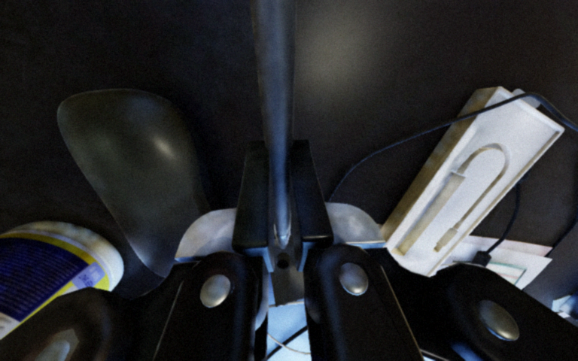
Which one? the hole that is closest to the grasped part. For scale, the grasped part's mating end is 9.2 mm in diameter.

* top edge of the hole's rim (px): (283, 252)
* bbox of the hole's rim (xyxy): [275, 252, 290, 268]
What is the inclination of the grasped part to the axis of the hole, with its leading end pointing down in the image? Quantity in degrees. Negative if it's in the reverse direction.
11.9
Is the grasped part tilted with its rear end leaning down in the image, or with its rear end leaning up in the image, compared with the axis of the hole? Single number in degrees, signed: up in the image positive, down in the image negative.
11.9
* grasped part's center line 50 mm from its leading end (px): (280, 194)
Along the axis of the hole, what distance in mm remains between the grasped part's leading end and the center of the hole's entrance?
Unclear from nearly end-on: about 21 to 36 mm. A look from the side would settle it.
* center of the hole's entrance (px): (283, 260)
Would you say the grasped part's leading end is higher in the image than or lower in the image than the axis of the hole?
higher
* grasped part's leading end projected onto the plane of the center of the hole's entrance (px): (282, 253)
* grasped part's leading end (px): (282, 246)
